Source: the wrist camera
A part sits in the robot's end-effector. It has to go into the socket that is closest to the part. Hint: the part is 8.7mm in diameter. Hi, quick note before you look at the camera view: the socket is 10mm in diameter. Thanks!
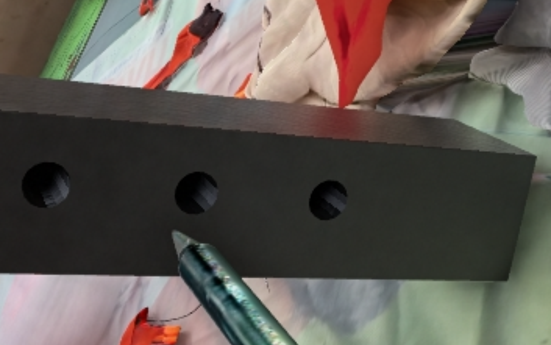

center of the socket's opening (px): x=196, y=193
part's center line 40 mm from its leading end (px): x=253, y=331
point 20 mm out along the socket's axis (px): x=226, y=223
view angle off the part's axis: 33°
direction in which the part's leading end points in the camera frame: [-0.44, -0.33, 0.84]
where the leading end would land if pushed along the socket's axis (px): x=155, y=208
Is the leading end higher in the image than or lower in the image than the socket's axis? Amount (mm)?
lower, 2 mm
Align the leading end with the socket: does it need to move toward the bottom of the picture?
no
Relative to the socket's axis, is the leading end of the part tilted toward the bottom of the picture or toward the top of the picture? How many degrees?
up, 6°
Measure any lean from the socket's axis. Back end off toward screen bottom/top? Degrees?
Toward screen bottom, 6°
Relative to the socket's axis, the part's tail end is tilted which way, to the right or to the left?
right
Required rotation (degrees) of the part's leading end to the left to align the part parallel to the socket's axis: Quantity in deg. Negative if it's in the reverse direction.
-4
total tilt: 7°
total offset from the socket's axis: 10 mm
